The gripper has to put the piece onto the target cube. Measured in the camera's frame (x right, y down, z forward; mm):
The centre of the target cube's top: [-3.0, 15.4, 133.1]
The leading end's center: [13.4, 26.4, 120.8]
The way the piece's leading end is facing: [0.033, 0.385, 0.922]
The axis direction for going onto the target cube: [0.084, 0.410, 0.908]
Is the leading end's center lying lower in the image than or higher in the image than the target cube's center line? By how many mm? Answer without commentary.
15.1 mm lower
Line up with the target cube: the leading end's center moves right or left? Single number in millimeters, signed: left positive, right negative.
17.0
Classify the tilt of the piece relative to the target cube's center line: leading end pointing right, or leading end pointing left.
left
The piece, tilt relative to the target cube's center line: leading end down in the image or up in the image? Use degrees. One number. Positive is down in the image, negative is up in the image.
-2
